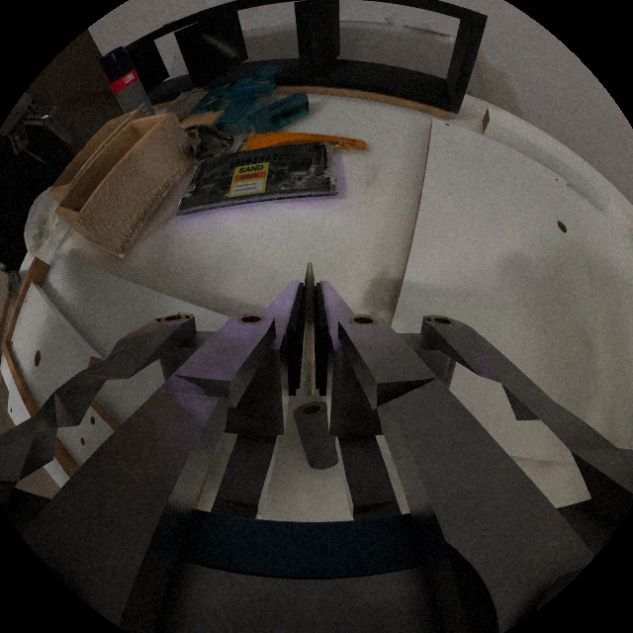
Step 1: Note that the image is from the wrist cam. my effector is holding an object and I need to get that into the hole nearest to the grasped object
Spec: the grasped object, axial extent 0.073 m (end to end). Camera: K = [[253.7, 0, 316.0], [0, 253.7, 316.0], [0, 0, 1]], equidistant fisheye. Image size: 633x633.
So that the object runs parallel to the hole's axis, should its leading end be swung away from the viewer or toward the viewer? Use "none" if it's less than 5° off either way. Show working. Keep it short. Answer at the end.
If it were straight, the object would be seen about 68° from end-on
It's seen about 66° from end-on
Its back end leans 68 - 66 = 2° toward the viewer, so its leading end points away from the viewer
So: none
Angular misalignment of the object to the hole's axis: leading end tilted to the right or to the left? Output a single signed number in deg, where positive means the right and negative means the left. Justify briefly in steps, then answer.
Leading end at [309, 393]
50 mm back along its center line: [309, 305]
If it were straight, that would be at [288, 308]
The difference has a component of 20.8 px to the right
At about 1.88 px/mm, that's 20.8 / 1.88 = 11.1 mm
Its back end leans asin(11.1 / 50) = 13° that way, so its leading end points to the left
So: -13
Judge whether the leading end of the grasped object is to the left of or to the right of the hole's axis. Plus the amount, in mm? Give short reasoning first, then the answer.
Leading end at [309, 393], hole at [311, 409]
Gap along the axis ≈ 10.7 mm
Pushed straight in, it lands at [313, 409]
Its miss has a component of 1.9 px to the right
Scale that way ≈ 1.71 px/mm
Offset = 1.9 / 1.71 = 1.1 mm
So: right, 1.1 mm
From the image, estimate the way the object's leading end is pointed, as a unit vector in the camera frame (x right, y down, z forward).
[-0.01, 0.99, 0.11]
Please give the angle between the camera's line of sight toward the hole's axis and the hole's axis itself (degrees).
64°
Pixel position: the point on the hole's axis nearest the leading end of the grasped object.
[307, 393]
